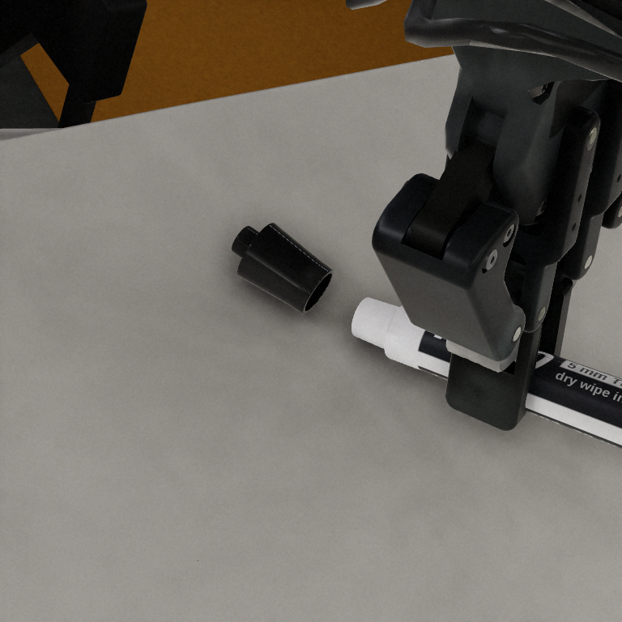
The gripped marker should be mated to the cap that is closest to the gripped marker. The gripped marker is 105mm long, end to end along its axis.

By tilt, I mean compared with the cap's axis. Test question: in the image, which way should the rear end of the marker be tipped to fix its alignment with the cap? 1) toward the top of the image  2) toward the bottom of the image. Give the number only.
2
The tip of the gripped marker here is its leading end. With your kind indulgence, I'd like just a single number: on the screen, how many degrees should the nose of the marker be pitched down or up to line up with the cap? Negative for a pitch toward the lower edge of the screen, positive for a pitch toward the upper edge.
+13°
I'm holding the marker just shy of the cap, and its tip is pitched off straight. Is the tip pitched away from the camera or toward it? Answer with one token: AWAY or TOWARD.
AWAY
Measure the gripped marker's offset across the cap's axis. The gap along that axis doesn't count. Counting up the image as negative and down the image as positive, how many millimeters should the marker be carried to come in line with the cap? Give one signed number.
+1.3 mm
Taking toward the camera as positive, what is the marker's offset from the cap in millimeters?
-5.0 mm
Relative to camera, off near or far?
Far
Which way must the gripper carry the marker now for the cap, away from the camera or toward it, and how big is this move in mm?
Toward the camera, 5.0 mm.
